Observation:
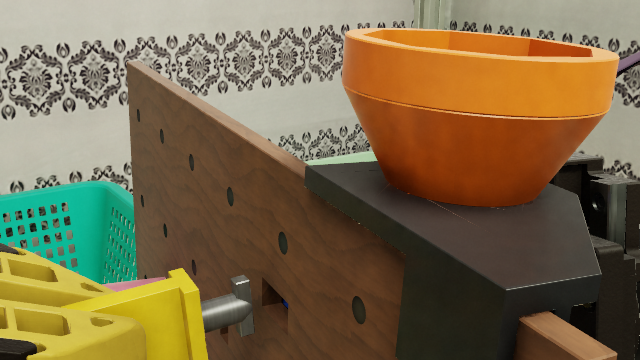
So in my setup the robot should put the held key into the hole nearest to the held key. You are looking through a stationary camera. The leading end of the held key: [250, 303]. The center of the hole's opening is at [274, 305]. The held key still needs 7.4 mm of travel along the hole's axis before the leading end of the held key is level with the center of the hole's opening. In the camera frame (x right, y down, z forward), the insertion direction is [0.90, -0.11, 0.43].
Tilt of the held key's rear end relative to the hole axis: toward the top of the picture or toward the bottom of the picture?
Down
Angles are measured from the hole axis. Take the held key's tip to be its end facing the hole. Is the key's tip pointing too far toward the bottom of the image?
No
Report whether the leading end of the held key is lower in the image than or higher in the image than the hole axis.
Higher
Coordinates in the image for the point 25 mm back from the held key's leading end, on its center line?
[157, 330]
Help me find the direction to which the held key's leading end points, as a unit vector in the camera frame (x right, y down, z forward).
[0.89, -0.20, 0.40]
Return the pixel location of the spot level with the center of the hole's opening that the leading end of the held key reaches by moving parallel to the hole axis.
[275, 299]
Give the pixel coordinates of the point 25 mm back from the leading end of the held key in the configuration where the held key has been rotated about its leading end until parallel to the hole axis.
[156, 321]
